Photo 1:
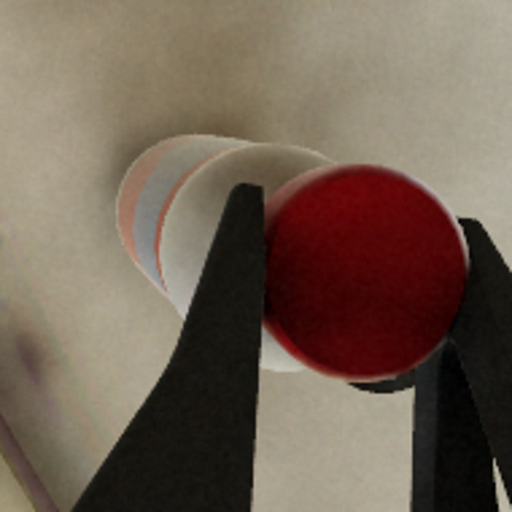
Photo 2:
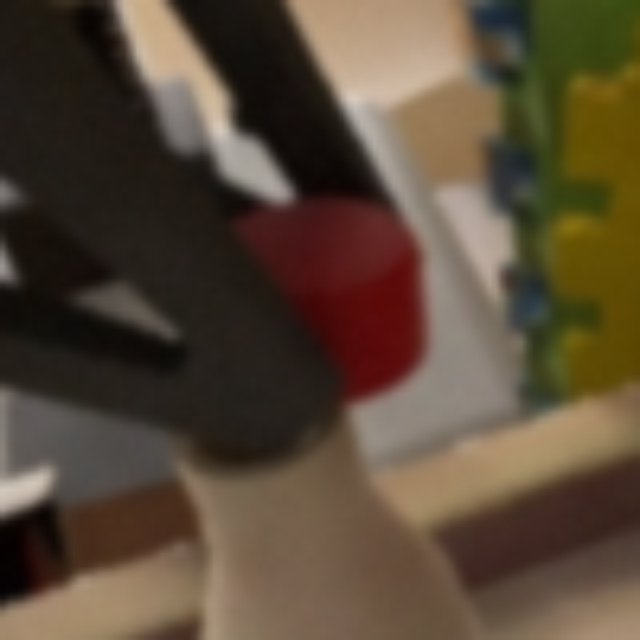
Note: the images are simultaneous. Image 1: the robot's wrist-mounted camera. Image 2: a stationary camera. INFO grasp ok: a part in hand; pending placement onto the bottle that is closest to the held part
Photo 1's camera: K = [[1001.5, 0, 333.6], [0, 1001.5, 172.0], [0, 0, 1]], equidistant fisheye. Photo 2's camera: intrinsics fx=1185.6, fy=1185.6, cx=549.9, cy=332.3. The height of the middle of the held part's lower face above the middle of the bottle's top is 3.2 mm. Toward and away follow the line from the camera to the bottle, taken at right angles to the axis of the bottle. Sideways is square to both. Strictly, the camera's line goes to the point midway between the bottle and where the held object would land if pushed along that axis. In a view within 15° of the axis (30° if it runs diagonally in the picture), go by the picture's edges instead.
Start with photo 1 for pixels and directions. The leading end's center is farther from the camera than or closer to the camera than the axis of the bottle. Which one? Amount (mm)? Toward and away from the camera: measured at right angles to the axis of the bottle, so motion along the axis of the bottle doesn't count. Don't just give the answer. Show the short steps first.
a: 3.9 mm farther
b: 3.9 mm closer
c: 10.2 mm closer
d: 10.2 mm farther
Photo 1: leading end at [344, 265], bottle at [391, 315]
Photo 2: leading end at [325, 345], bottle at [256, 410]
Let g be the gap along the axis, d the offset away from photo 1's camera, and s the offset downward in photo 1
s ≈ -3.1 mm
In photo 1 it looks -8.0 mm out along the axis: 0.42 g + 0.91 d + 0.03 s = -8.0
In photo 2 it looks 4.6 mm out along the axis: 0.73 g - 0.39 d + 0.56 s = 4.6
Solving: g = 3.2 mm, d = -10.2 mm
So: c
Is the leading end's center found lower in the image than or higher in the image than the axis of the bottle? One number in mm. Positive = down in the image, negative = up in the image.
-3.1
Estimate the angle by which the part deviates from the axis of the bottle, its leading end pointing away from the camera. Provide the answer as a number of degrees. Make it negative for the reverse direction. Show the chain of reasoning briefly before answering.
If it were straight, the part would be seen about 21° from end-on
It's seen about 11° from end-on
Its rear end leans 21 - 11 = 10° closer to the camera, so its leading end points farther from the camera
So: 10
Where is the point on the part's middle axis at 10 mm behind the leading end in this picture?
[360, 272]
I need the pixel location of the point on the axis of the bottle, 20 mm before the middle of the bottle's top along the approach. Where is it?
[457, 349]
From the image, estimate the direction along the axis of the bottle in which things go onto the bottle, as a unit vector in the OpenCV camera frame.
[-0.32, -0.06, 0.94]
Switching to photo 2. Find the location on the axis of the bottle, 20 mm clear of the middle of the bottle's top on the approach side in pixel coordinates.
[209, 283]
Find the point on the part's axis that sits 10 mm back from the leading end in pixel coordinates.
[316, 275]
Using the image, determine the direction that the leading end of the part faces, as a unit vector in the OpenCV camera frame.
[-0.01, 0.82, 0.57]
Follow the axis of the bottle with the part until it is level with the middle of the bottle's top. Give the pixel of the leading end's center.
[330, 364]
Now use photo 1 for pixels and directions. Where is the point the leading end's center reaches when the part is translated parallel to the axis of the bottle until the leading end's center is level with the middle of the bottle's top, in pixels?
[335, 261]
